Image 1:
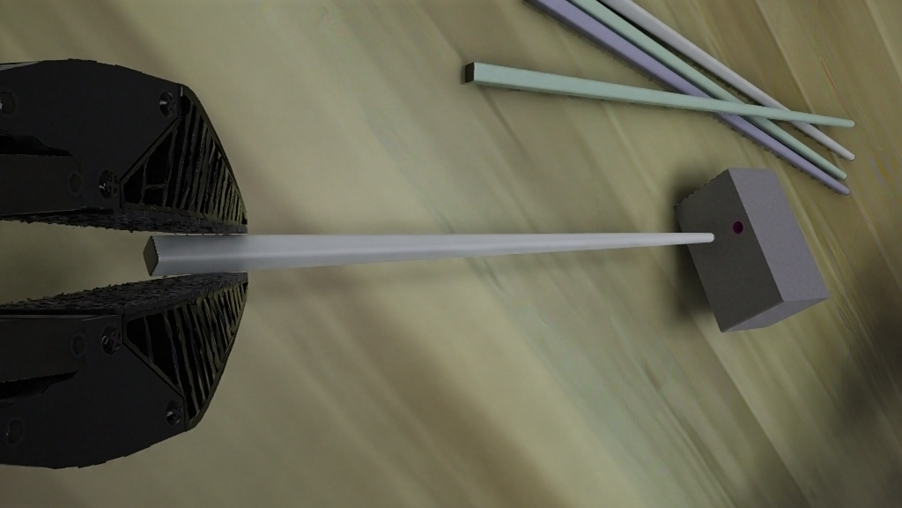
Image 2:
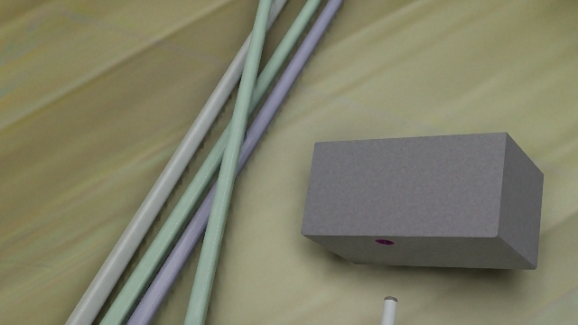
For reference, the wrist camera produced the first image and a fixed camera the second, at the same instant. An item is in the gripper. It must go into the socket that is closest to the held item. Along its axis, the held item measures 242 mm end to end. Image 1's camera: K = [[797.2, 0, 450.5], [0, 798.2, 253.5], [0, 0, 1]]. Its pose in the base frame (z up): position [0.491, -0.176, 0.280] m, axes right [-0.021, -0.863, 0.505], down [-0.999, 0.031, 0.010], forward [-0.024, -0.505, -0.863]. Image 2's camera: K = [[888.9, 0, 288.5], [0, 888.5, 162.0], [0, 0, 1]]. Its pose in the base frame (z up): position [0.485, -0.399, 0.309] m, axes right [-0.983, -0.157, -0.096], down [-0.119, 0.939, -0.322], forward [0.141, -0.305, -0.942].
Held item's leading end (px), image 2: (391,298)
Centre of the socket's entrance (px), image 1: (737,227)
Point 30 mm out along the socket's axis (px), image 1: (689,228)
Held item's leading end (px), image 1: (711,237)
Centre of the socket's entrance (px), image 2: (384,242)
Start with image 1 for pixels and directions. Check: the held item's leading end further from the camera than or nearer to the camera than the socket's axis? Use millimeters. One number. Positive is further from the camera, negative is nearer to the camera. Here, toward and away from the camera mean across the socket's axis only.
0.0
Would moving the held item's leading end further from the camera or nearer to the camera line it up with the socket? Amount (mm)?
0.0 mm
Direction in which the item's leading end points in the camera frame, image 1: [0.76, -0.03, 0.65]
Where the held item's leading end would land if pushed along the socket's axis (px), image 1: (738,236)
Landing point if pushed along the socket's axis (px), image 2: (397,243)
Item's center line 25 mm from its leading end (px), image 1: (678,238)
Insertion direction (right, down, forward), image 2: [0.16, -0.94, 0.31]
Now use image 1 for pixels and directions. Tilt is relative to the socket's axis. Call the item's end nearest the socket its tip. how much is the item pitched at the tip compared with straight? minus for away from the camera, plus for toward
-11°
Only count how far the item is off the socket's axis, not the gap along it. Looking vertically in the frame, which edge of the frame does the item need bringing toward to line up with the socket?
The top edge
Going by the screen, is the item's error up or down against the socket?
The error is down on the screen.
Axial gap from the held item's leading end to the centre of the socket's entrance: 17.1 mm
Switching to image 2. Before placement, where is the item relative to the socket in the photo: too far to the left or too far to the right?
It's too far to the right.
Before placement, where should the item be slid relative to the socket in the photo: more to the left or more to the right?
It should be slid more to the left.
